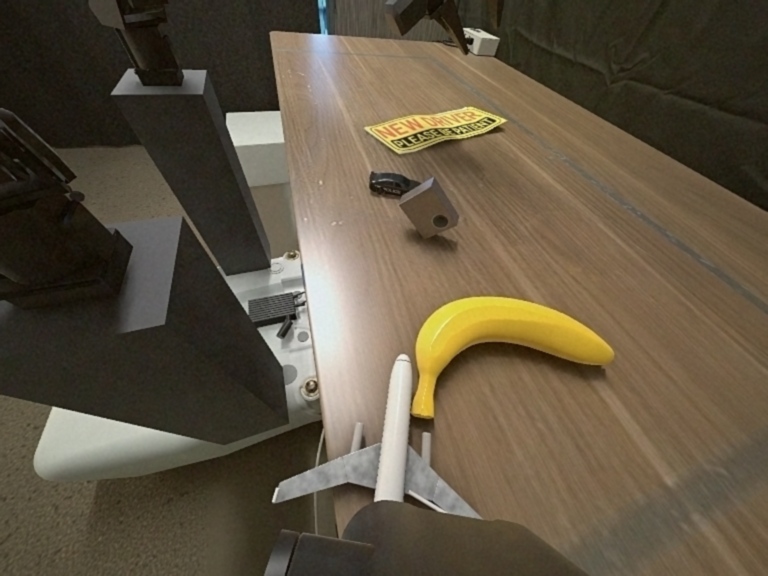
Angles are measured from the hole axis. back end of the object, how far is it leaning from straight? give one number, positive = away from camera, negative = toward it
+4°
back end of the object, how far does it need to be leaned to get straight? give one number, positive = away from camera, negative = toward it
-4°
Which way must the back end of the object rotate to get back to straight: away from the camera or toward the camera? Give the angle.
Toward the camera, 4°
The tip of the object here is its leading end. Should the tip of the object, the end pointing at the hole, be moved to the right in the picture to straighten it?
Yes
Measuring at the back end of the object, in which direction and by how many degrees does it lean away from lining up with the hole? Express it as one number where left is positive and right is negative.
-10°
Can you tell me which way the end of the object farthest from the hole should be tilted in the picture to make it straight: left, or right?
Left
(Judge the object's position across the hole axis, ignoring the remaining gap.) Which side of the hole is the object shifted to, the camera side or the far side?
The far side, 7 mm.
